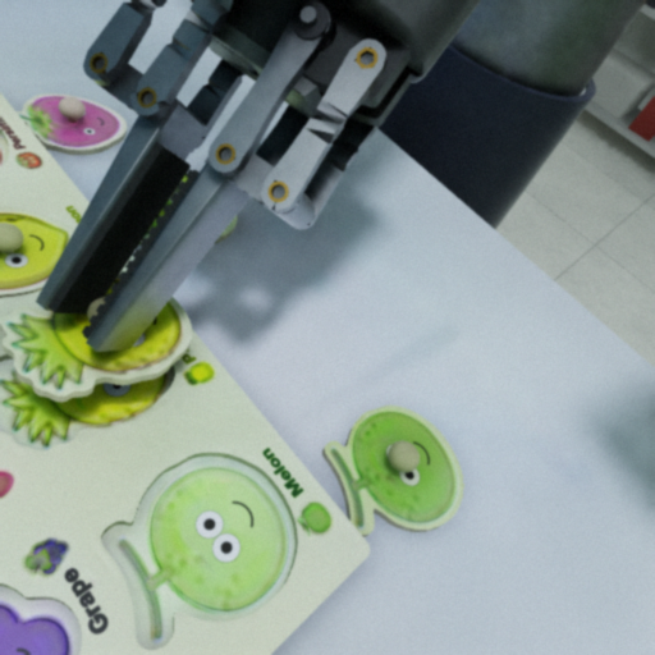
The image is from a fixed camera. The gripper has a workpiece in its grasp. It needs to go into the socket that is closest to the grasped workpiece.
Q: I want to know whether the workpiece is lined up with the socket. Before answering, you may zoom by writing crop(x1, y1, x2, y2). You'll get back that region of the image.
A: crop(0, 250, 290, 540)
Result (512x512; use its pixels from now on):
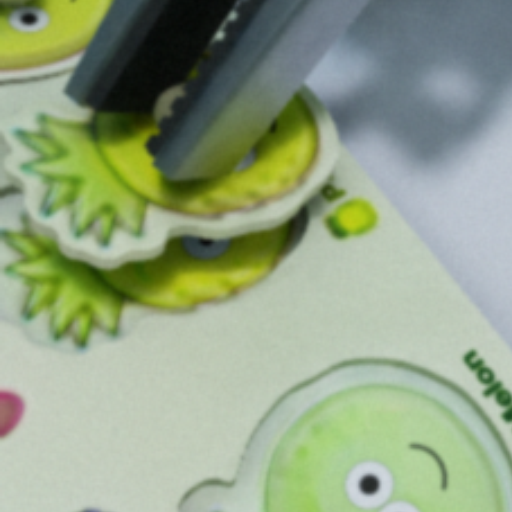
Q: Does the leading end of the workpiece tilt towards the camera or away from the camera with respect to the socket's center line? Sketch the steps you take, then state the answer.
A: Leading end at (181, 151)
10 mm back along its center line: (185, 118)
If it were straight, that would be at (181, 120)
The difference has a component of 2.5 px away from the camera
At about 4.01 px/mm, that's 2.5 / 4.01 = 0.6 mm
Its top leans asin(0.6 / 10) = 3° that way, so its leading end points towards the camera
Final answer: towards
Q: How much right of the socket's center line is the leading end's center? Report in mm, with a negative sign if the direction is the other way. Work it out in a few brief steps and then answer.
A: Leading end at (181, 151), socket at (148, 218)
Gap along the axis ≈ 14.3 mm
Pushed straight in, it lands at (180, 191)
Its miss has a component of 32.8 px right
Scale that way ≈ 5.19 px/mm
Offset = 32.8 / 5.19 = 6.3 mm
Final answer: 6.3
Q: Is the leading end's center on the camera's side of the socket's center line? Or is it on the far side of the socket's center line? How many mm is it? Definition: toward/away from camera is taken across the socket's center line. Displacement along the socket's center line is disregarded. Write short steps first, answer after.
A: Leading end at (181, 151), socket at (148, 218)
Gap along the axis ≈ 14.3 mm
Pushed straight in, it lands at (180, 191)
Its miss has a component of 25.7 px away from the camera
Scale that way ≈ 3.95 px/mm
Offset = 25.7 / 3.95 = 6.5 mm
Final answer: far side, 6.5 mm
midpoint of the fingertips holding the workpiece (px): (159, 121)
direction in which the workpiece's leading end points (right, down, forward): [-0.37, 0.66, 0.66]
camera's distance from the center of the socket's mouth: 21.5 cm
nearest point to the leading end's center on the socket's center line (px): (146, 178)
